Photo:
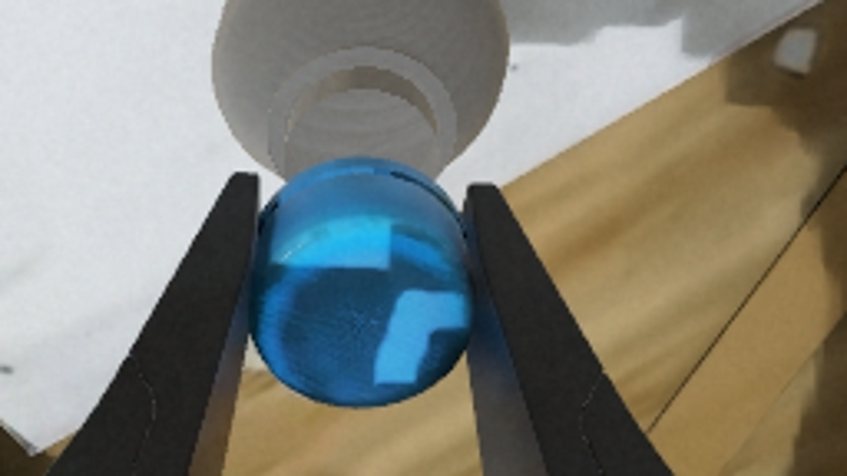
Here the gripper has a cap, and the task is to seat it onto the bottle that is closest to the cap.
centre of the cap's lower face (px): (359, 252)
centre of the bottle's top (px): (361, 159)
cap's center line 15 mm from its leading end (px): (364, 315)
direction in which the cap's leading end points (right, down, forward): [-0.04, -0.36, 0.93]
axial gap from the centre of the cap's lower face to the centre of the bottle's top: 24.2 mm
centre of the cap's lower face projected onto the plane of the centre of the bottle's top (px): (353, 174)
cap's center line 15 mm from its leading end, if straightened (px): (364, 314)
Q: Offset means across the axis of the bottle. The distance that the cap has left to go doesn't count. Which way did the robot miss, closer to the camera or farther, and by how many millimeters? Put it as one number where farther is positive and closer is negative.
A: +2.5 mm
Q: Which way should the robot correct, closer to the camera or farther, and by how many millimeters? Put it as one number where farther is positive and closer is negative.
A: -2.5 mm
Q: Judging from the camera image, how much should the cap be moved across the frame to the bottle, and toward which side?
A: 1.6 mm toward the right
